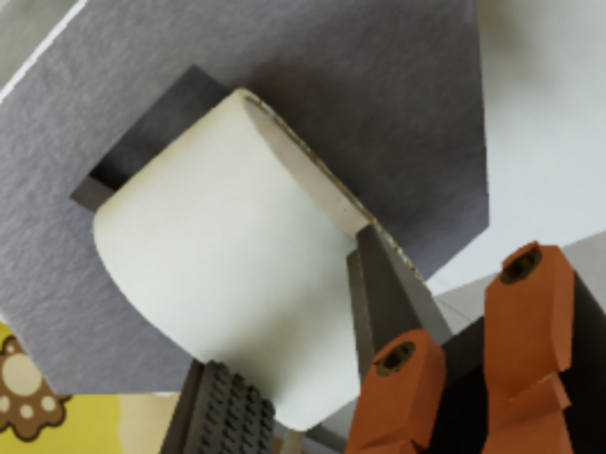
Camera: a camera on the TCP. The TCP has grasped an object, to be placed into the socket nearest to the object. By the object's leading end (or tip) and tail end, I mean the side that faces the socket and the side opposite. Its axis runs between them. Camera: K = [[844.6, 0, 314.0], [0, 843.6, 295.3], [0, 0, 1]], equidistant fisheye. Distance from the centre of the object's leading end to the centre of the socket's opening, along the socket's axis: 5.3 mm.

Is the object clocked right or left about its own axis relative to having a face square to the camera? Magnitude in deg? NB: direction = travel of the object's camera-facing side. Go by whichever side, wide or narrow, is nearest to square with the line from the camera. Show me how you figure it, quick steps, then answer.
Across its leading end, its midline runs from (202, 276) to (333, 172)
Square to the camera, that would run from (184, 249) to (348, 201)
So it's rolled about 26° left
So: 26° left

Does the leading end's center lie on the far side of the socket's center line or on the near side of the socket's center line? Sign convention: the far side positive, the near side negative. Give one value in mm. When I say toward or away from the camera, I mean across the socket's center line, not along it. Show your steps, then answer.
Leading end at (266, 225), socket at (243, 209)
Gap along the axis ≈ 5.3 mm
Pushed straight in, it lands at (260, 212)
Its miss has a component of 10.3 px to the far side
Scale that way ≈ 3.06 px/mm
Offset = 10.3 / 3.06 = 3.4 mm
So: +3.4

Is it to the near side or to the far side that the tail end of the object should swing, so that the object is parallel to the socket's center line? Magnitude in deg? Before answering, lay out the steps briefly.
If it were straight, the object would be seen about 42° from end-on
It's seen about 32° from end-on
Its tail end leans 42 - 32 = 10° to the near side, so its leading end points to the far side
So: 10° to the far side

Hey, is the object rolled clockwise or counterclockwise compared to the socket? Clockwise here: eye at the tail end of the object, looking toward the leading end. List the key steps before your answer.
Across its leading end, its midline runs from (202, 276) to (333, 172)
Matched to the socket, that would run from (207, 280) to (328, 167)
So it's rolled about 5° clockwise
So: clockwise

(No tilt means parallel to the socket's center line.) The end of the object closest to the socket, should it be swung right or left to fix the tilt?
It should be swung left.

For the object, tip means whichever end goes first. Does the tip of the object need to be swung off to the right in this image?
No.

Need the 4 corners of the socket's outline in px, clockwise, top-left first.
(193, 60), (394, 221), (282, 322), (67, 197)

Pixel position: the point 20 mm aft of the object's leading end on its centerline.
(279, 270)

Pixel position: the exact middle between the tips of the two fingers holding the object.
(310, 331)

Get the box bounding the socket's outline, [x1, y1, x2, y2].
[67, 60, 394, 322]

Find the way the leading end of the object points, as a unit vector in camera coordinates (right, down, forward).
[-0.20, -0.58, 0.79]

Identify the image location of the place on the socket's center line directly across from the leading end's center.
(249, 221)

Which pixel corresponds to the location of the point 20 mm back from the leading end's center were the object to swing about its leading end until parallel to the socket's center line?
(291, 277)
